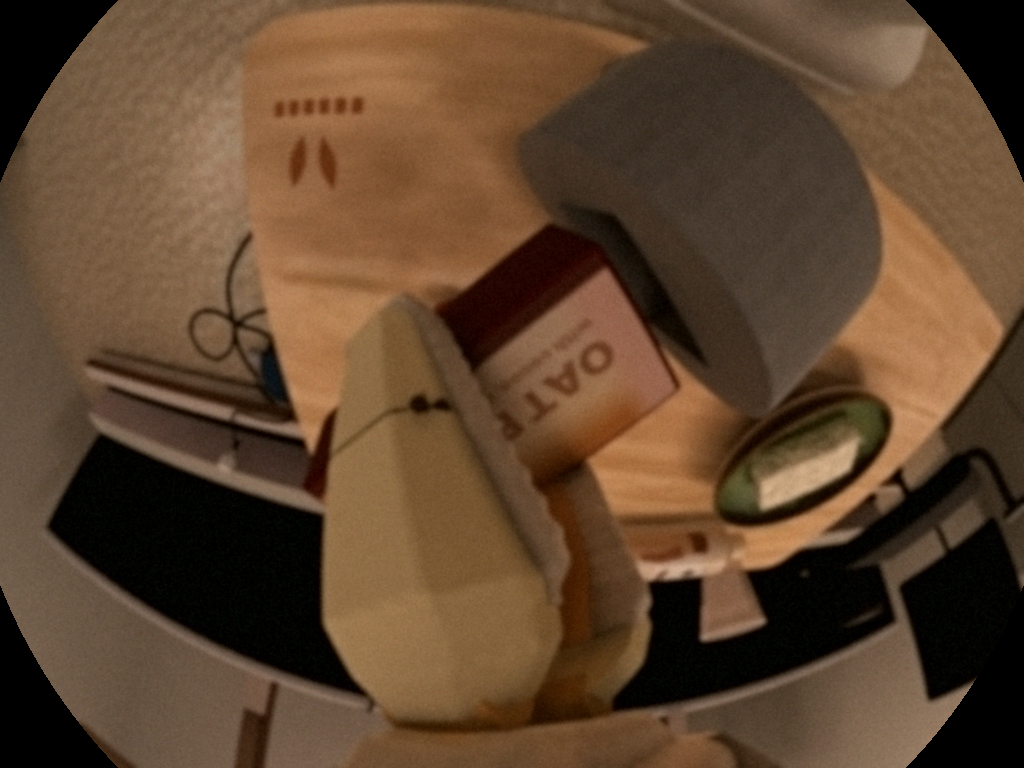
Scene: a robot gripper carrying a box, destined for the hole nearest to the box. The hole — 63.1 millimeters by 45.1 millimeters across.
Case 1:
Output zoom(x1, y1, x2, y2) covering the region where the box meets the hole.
zoom(360, 110, 730, 480)
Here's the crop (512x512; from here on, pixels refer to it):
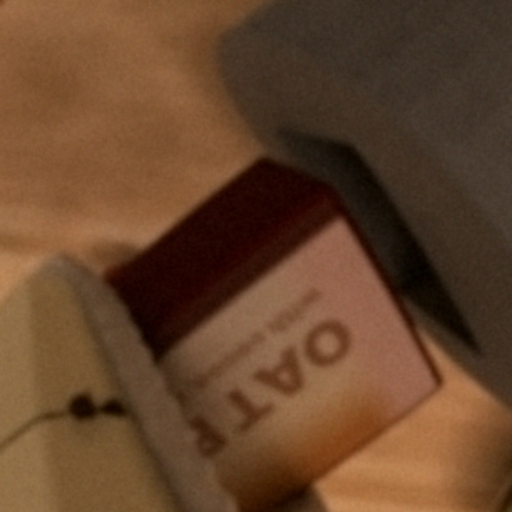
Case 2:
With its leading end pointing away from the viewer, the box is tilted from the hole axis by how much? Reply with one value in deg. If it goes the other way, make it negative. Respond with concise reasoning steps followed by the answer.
If it were straight, the box would be seen about 81° from end-on
It's seen about 80° from end-on
Its rear end leans 81 - 80 = 1° toward the viewer, so its leading end points away from the viewer
Answer: 1
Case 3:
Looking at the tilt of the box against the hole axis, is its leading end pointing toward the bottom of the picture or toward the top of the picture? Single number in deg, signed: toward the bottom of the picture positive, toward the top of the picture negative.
4
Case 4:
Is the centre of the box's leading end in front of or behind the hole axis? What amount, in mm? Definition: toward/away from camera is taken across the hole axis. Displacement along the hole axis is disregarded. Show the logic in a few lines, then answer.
Leading end at [358, 264], hole at [382, 237]
Gap along the axis ≈ 8.5 mm
Pushed straight in, it lands at [383, 241]
Its miss has a component of 1.7 px away from the viewer
Scale that way ≈ 0.88 px/mm
Offset = 1.7 / 0.88 = 1.9 mm
Answer: Behind, 1.9 mm
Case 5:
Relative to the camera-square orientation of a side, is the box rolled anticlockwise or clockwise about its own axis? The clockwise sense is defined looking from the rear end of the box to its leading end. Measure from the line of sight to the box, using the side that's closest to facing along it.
Clockwise
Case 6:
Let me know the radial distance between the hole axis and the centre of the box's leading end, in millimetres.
2.1 mm
